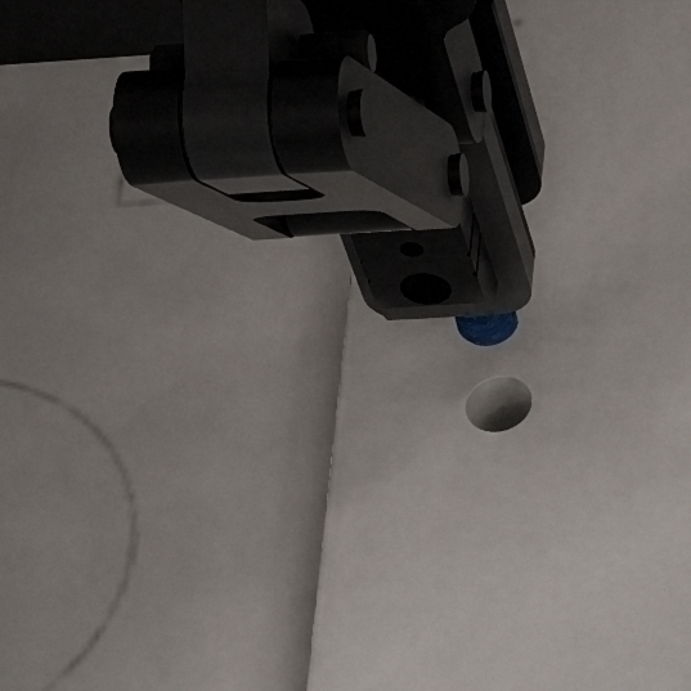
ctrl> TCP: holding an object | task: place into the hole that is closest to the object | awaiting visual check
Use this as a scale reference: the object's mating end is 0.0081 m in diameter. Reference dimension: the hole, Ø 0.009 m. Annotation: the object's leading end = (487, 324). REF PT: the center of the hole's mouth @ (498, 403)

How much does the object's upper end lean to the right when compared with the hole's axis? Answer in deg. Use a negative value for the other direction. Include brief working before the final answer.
Lower end at (487, 324)
10 mm back along its center line: (475, 275)
If it were straight, that would be at (473, 279)
The difference has a component of 2.9 px to the right
At about 7.58 px/mm, that's 2.9 / 7.58 = 0.4 mm
Its upper end leans asin(0.4 / 10) = 2° that way, so its lower end points to the left
Answer: 2
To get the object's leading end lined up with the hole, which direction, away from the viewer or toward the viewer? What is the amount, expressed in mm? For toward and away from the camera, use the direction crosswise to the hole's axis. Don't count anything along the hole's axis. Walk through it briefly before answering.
Lower end at (487, 324), hole at (498, 403)
Gap along the axis ≈ 9.8 mm
Pushed straight in, it lands at (501, 366)
Its miss has a component of 34.0 px away from the viewer
Scale that way ≈ 5.89 px/mm
Offset = 34.0 / 5.89 = 5.8 mm
Answer: Toward, 5.8 mm
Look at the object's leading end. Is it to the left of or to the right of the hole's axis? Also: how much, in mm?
Right, 2.0 mm
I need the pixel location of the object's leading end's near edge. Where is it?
(495, 346)
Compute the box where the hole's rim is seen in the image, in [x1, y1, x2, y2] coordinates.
[465, 376, 530, 430]
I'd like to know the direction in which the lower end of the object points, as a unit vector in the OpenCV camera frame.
[0.14, 0.58, 0.80]
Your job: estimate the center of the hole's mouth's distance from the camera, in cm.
54.7 cm
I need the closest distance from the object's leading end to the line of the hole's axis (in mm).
6.1 mm
